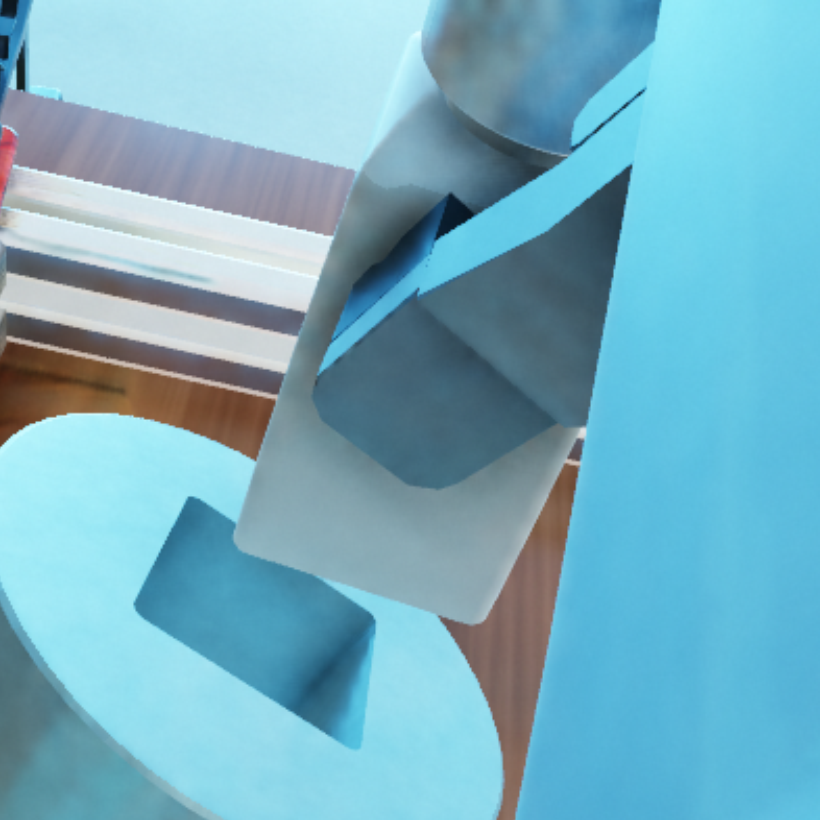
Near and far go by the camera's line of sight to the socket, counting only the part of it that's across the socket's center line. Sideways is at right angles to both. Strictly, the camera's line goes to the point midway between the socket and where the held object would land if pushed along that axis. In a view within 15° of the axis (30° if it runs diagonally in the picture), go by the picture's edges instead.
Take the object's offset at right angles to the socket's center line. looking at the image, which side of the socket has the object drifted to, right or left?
right

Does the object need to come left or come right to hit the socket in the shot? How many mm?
Left, 1.8 mm

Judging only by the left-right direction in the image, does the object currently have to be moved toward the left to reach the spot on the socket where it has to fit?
Yes

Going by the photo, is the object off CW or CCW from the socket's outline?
It's off 3° CCW.

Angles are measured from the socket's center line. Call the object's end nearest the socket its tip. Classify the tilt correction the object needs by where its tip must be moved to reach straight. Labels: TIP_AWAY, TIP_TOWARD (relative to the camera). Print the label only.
TIP_TOWARD

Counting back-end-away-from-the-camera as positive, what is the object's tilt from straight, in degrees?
-28 degrees

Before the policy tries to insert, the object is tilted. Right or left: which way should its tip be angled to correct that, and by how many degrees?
Left, 12 degrees

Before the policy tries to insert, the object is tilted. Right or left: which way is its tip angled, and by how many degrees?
Right, 12 degrees
